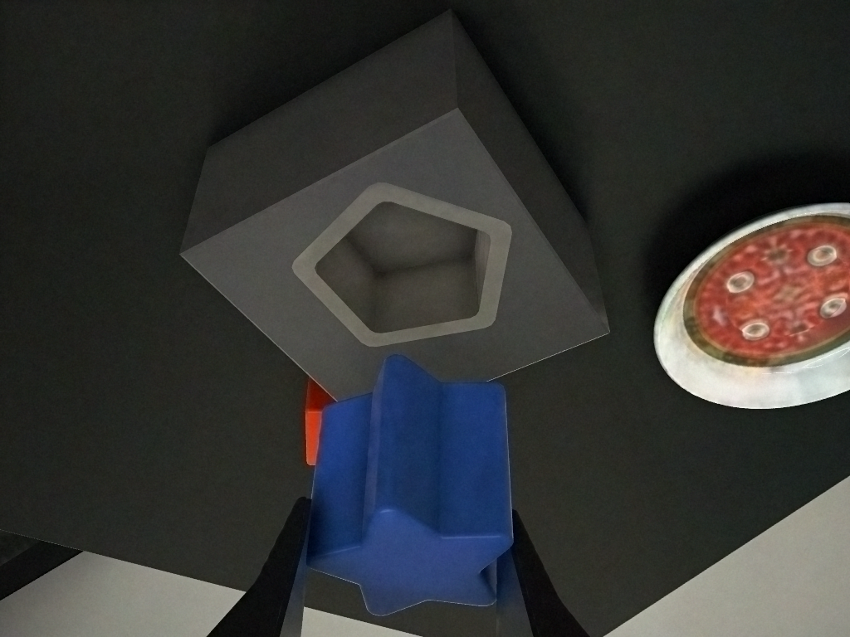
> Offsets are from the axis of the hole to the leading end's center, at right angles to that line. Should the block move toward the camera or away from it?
toward
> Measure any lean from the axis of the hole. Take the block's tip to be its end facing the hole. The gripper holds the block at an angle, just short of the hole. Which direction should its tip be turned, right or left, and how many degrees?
Left, 2 degrees
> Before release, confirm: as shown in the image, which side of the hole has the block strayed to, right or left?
Right
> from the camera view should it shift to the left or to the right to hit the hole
to the left
